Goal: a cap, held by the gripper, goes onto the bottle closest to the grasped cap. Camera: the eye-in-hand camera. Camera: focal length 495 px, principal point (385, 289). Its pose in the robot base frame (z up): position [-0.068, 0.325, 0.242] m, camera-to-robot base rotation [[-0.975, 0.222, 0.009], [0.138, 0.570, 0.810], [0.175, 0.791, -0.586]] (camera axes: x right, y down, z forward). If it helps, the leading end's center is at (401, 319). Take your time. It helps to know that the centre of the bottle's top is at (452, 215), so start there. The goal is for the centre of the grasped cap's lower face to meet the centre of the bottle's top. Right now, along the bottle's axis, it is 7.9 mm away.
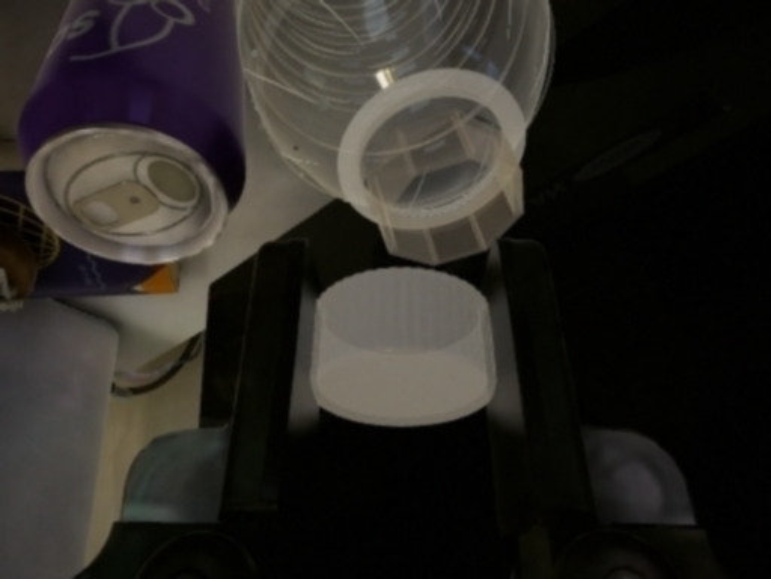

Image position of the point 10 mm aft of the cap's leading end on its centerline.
(401, 374)
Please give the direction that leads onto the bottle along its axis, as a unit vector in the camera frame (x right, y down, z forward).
[-0.17, -0.79, 0.59]
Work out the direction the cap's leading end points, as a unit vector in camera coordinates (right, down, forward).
[0.01, -0.82, 0.57]
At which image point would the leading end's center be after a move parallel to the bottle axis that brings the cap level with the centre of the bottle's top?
(392, 281)
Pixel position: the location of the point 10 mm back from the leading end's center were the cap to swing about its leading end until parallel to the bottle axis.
(413, 373)
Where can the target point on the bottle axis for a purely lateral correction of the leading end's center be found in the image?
(466, 254)
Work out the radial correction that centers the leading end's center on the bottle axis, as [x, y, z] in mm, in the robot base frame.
[-11.2, -13.3, 0.0]
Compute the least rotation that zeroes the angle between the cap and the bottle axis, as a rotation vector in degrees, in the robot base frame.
[0, -11, 0]
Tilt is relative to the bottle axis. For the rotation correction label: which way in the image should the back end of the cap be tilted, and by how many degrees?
Right, 11°
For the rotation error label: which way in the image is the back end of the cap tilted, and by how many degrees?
Left, 11°
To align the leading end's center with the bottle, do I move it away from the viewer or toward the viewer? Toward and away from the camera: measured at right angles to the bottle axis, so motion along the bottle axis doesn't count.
Toward
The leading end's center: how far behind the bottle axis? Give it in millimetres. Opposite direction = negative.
12.1
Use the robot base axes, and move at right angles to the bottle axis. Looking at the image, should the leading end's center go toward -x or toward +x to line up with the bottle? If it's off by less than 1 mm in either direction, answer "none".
-x
